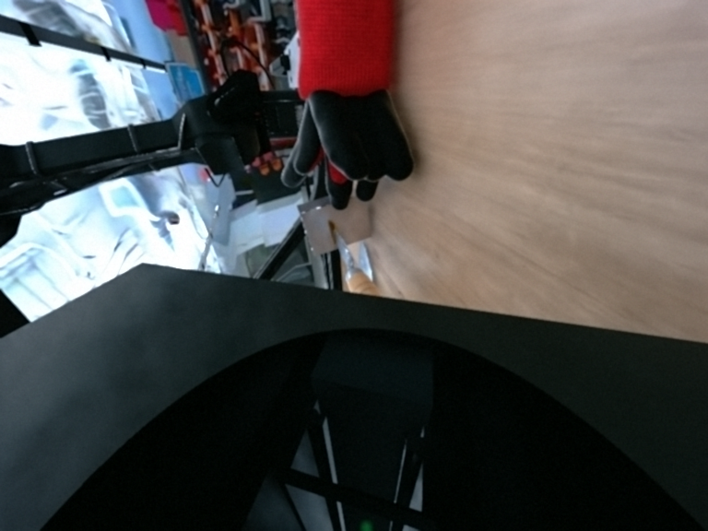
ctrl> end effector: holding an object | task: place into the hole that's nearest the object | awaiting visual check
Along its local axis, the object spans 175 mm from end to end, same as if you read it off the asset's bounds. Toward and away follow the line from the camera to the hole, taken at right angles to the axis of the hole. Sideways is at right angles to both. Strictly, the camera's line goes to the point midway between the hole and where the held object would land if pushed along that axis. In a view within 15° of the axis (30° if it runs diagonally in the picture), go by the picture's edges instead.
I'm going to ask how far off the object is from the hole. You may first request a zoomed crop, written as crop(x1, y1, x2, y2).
crop(290, 190, 390, 290)
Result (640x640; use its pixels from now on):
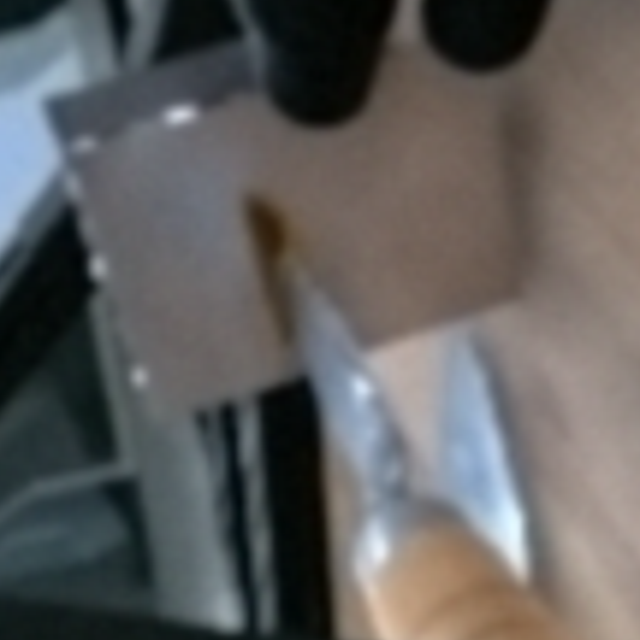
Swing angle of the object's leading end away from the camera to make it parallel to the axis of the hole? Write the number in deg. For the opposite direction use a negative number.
-3
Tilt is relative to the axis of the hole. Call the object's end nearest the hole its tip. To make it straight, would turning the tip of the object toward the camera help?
Yes
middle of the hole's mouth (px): [286, 268]
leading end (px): [279, 273]
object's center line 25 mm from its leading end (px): [323, 341]
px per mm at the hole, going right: 6.3
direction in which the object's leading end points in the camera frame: [-0.32, -0.50, 0.80]
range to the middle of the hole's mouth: 25.7 cm
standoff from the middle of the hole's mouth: 2 mm
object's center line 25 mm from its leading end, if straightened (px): [323, 349]
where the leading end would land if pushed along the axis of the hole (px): [275, 267]
